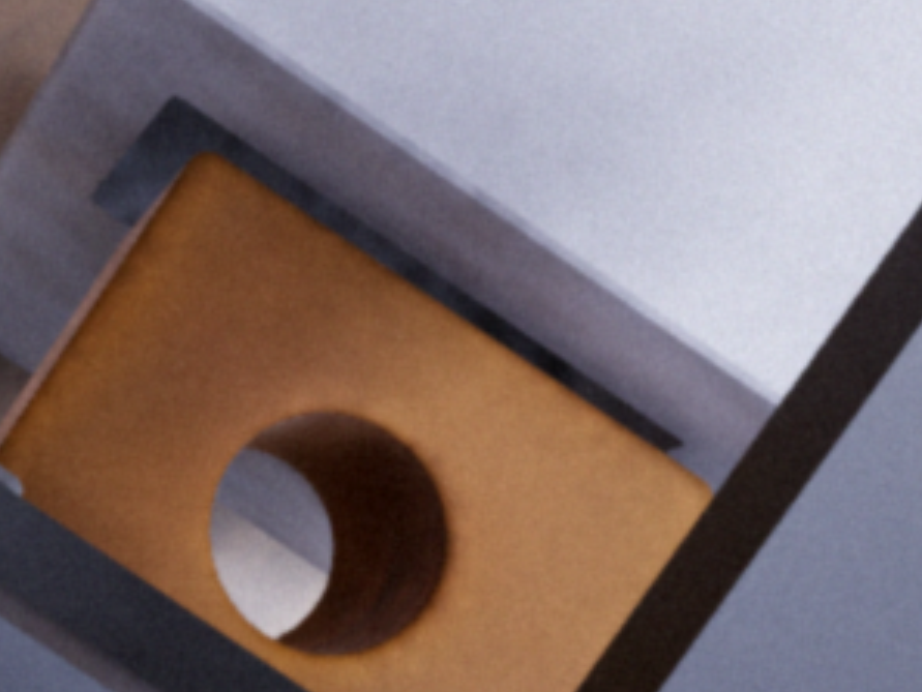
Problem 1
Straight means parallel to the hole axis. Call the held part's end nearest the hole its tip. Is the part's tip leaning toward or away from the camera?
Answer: It's leaning toward the camera.
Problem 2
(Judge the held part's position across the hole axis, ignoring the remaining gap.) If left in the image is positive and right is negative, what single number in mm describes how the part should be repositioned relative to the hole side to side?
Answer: +5 mm
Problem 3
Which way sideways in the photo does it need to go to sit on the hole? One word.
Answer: left
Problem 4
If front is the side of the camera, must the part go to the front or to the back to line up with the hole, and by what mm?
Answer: To the back, 2 mm.
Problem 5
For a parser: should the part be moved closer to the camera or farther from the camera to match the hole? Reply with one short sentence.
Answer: It should be moved farther from the camera.
